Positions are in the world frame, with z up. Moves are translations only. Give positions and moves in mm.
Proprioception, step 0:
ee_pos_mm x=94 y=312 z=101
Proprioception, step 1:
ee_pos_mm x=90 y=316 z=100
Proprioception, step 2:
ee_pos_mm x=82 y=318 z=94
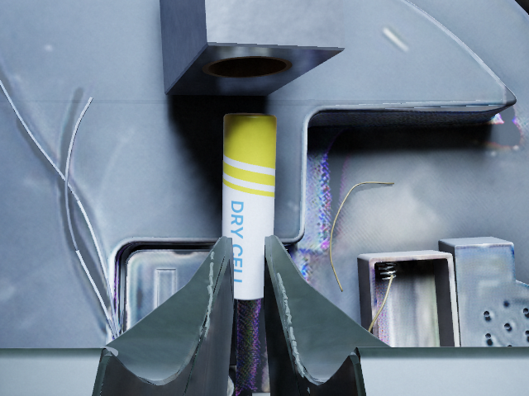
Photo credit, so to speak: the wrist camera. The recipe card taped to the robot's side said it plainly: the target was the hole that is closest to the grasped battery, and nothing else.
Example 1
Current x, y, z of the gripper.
x=82 y=318 z=94

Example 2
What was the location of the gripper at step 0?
x=94 y=312 z=101
